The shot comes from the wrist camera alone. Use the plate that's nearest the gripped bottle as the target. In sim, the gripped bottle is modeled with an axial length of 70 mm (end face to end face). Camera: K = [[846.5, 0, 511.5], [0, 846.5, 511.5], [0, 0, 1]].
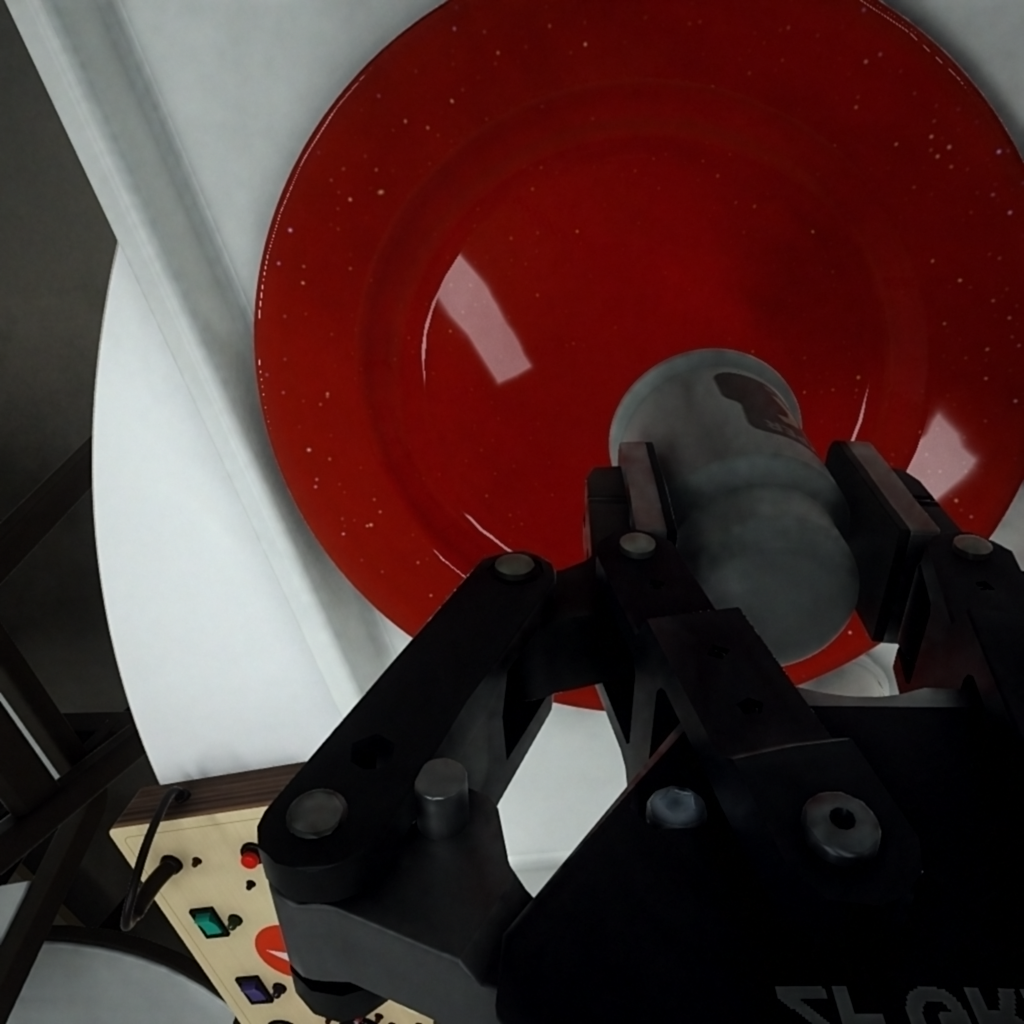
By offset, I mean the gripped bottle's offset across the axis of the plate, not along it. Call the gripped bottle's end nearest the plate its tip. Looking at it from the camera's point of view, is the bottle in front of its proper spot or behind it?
front
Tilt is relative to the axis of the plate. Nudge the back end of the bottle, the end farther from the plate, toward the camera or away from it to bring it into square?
Toward the camera
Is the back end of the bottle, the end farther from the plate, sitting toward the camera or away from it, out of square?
Away from it
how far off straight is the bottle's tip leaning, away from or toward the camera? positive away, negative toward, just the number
-3°
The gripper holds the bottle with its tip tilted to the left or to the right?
The tip is tilted to the left.
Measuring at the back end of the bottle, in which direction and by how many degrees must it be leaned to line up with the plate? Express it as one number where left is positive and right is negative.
+7°
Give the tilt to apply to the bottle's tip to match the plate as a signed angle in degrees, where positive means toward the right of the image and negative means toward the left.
+7°
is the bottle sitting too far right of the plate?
yes
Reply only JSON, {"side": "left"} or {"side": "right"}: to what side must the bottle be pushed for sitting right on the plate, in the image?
{"side": "left"}
